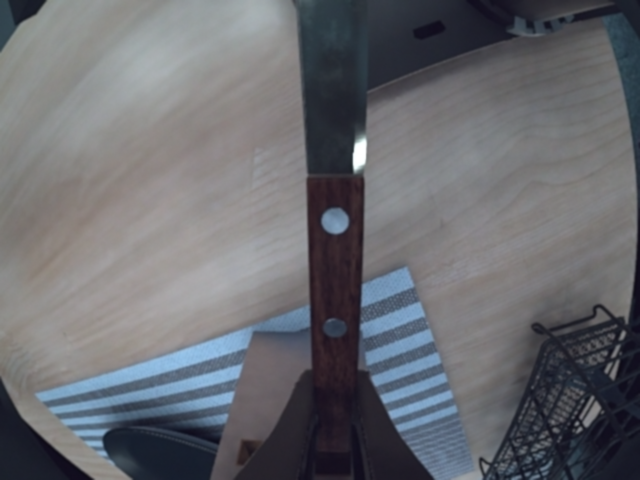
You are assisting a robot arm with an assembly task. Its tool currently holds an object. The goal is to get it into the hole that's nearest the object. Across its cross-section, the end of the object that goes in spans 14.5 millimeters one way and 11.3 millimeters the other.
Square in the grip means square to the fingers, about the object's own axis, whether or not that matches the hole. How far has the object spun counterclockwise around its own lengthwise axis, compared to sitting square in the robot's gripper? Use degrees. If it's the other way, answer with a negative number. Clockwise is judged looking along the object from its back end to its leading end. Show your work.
Across its leading end, its midline runs from (315, 441) to (352, 442)
Square in the fingers, that would run from (315, 441) to (352, 441)
So it's rolled about 2° clockwise
=> -2

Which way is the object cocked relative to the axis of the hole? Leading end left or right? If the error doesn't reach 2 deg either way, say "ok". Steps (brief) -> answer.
Leading end at (333, 441)
50 mm back along its center line: (335, 352)
If it were straight, that would be at (332, 351)
The difference has a component of 3.2 px right
At about 3.59 px/mm, that's 3.2 / 3.59 = 0.9 mm
Its back end leans asin(0.9 / 50) = 1° that way, so its leading end points left
=> ok

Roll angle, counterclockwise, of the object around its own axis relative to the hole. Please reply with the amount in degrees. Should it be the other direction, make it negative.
-3

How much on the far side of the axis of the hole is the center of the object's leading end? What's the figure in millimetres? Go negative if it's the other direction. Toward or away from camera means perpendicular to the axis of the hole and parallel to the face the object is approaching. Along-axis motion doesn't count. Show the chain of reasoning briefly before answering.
Leading end at (333, 441), hole at (334, 456)
Gap along the axis ≈ 7.4 mm
Pushed straight in, it lands at (333, 450)
Its miss has a component of 5.7 px farther from the camera
Scale that way ≈ 2.07 px/mm
Offset = 5.7 / 2.07 = 2.8 mm
=> 2.8
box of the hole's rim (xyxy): [307, 438, 361, 474]
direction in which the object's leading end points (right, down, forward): [0.02, 0.92, 0.40]
